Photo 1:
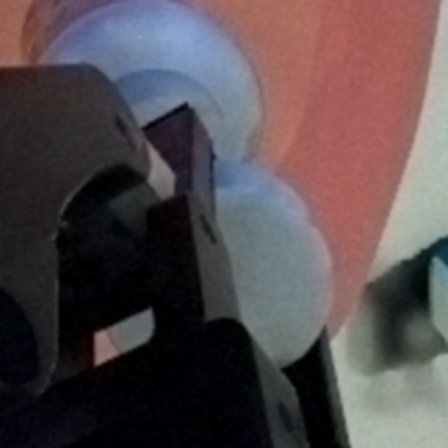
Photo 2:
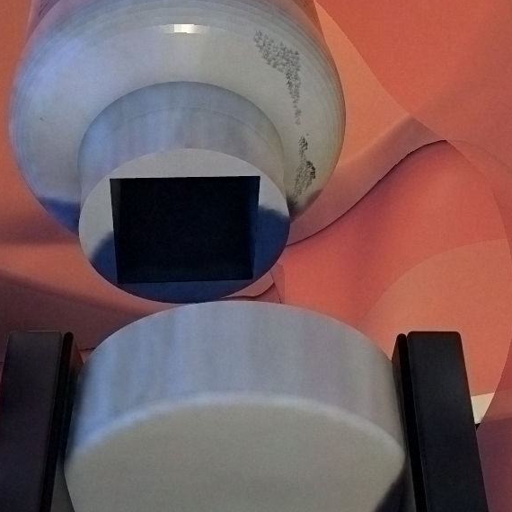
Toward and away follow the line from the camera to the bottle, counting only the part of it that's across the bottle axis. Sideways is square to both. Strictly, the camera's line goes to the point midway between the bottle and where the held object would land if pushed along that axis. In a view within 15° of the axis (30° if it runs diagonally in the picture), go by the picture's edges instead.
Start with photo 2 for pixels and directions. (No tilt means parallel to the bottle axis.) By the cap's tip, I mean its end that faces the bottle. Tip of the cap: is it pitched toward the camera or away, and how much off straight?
Toward, 2.4°
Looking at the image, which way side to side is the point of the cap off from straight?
Right
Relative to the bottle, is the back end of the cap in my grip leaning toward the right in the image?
No
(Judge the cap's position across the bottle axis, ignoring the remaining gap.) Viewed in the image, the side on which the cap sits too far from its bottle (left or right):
Right
